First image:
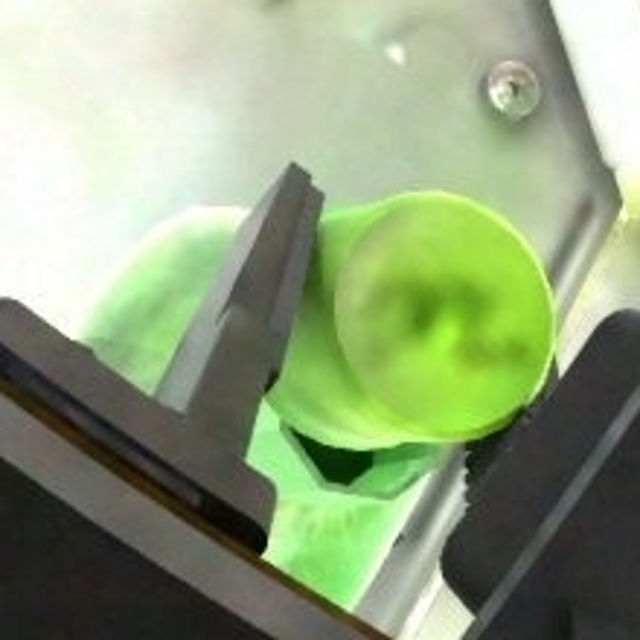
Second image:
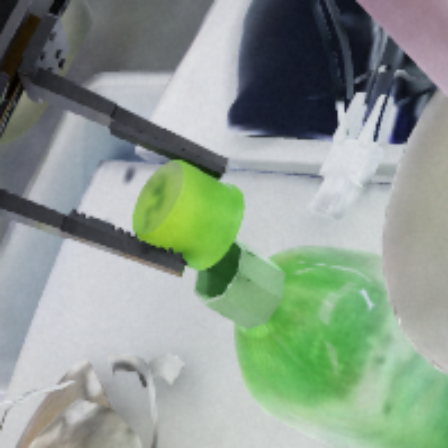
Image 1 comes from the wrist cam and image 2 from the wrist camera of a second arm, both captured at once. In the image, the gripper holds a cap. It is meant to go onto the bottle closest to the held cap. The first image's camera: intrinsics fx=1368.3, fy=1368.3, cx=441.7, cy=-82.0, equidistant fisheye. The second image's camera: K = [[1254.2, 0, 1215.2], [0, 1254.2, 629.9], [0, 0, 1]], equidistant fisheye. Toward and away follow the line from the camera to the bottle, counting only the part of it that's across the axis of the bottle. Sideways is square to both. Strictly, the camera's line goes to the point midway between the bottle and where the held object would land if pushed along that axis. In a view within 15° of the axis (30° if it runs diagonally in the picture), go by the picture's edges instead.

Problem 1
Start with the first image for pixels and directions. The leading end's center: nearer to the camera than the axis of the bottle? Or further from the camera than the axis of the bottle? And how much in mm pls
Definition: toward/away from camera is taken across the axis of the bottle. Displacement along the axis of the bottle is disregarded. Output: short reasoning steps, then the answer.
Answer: The first image: leading end at [354, 328], bottle at [369, 409]
The second image: leading end at [214, 227], bottle at [218, 269]
Let g be the gap along the axis, d the offset away from the first image's camera, and s the offset downward in the first image
s ≈ -12.8 mm
In the first image it looks 1.0 mm out along the axis: 0.38 g + 0.92 d + 0.07 s = 1.0
In the second image it looks 10.4 mm out along the axis: 0.8 g - 0.54 d + 0.27 s = 10.4
Solving: g = 14.6 mm, d = -4.0 mm
=> 4.0 mm nearer
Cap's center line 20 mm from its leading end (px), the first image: [404, 309]
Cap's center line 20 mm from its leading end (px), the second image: [182, 207]
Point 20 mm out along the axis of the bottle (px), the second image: [187, 250]
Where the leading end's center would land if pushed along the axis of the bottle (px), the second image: [236, 242]
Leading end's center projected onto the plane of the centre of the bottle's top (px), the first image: [321, 341]
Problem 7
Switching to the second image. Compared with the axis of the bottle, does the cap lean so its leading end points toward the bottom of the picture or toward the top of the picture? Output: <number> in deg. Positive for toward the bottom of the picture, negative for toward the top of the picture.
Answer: -1
